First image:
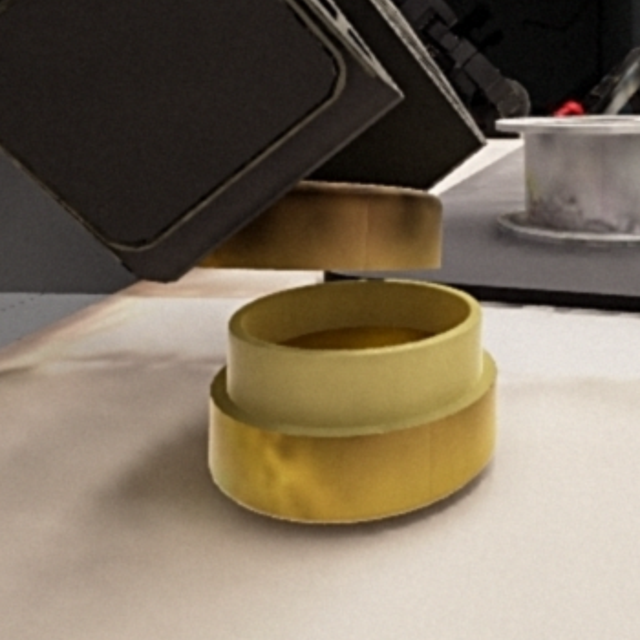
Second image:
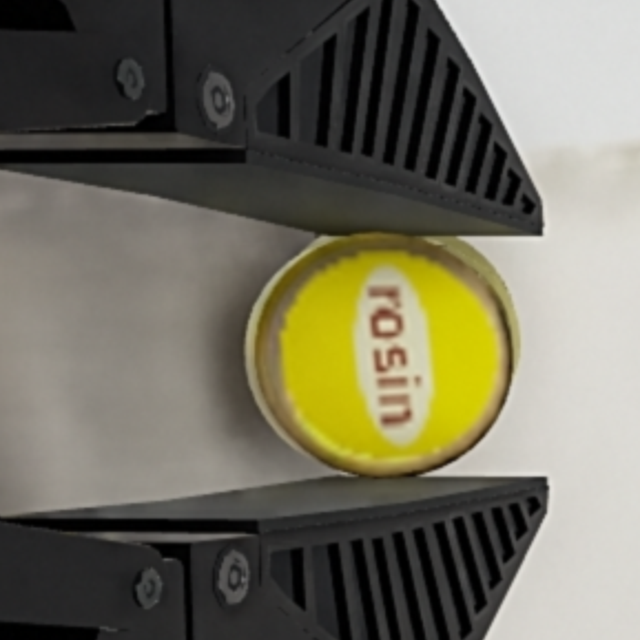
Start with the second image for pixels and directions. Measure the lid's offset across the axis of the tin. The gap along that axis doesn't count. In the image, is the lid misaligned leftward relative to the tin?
Yes

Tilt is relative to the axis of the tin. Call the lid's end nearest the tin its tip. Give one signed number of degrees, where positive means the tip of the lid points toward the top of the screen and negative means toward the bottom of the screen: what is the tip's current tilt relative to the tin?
-11

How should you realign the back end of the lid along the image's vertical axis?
Tilt it down

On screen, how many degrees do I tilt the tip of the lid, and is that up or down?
11°, up
